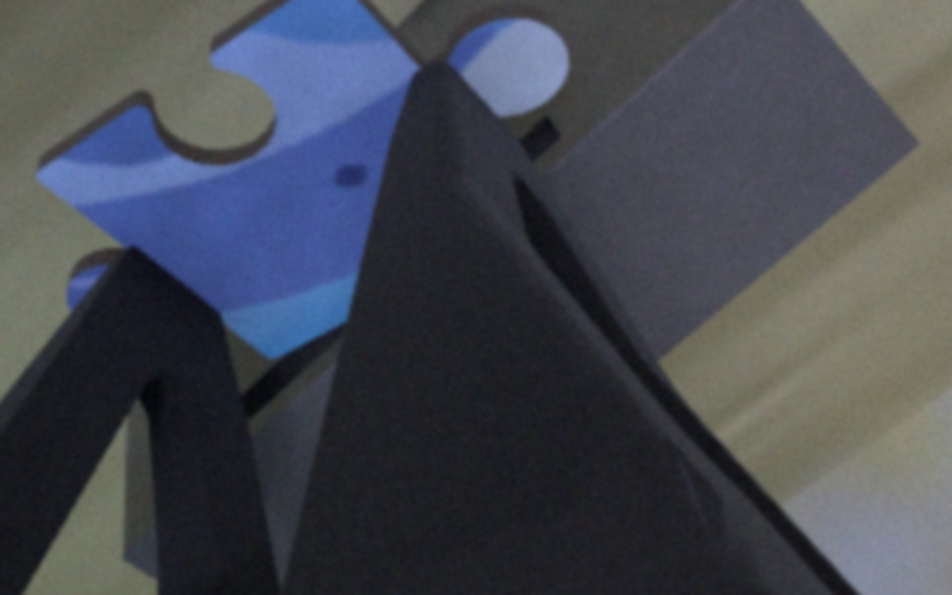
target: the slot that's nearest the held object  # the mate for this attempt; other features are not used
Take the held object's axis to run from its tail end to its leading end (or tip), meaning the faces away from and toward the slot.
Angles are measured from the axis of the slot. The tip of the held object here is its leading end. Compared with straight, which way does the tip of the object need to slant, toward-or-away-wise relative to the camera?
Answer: Toward the camera

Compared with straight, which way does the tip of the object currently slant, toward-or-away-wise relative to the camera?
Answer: Away from the camera

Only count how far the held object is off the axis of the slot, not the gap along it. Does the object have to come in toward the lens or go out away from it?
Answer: out

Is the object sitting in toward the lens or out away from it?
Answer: in

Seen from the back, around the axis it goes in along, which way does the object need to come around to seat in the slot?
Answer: Counterclockwise

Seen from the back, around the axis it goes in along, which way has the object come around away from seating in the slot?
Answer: Clockwise

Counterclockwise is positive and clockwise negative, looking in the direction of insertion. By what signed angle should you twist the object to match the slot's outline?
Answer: +15°
